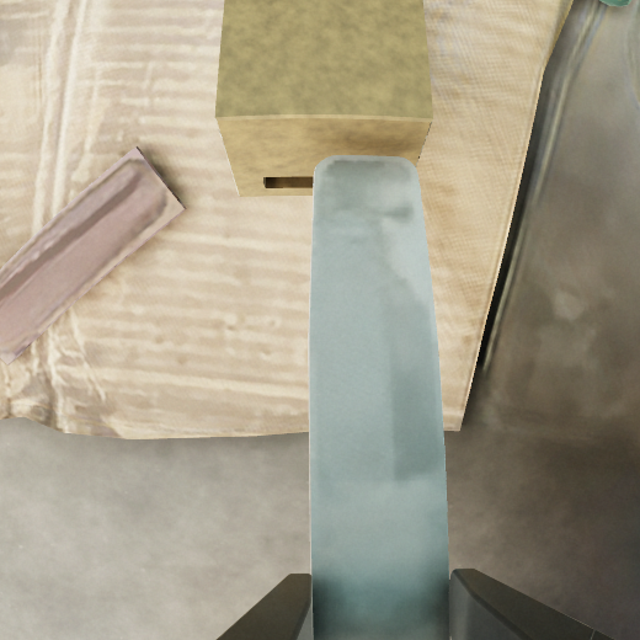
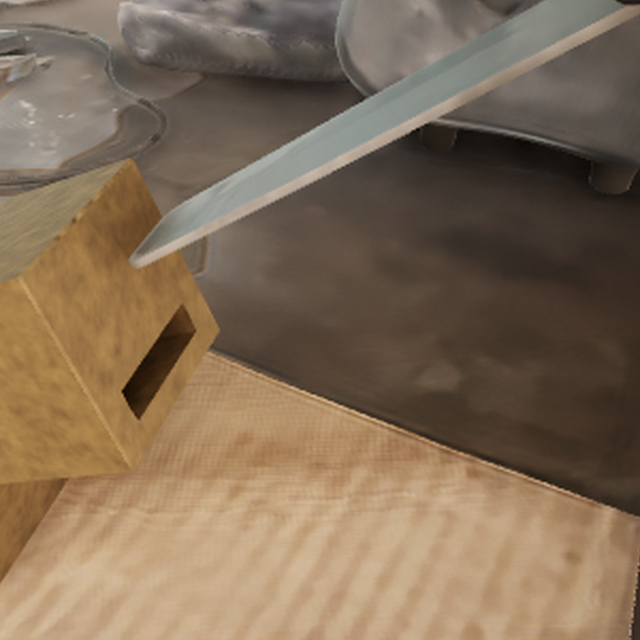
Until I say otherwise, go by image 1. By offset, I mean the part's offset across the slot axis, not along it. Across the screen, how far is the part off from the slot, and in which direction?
10.7 mm to the right

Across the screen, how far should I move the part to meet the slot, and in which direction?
10.7 mm to the left

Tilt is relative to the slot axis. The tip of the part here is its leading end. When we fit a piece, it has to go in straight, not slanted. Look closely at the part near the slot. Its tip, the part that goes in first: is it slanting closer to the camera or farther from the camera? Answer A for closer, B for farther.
B

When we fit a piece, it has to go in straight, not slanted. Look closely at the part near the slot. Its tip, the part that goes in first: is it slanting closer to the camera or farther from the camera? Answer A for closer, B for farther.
B

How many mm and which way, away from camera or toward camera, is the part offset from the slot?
19.9 mm toward the camera.
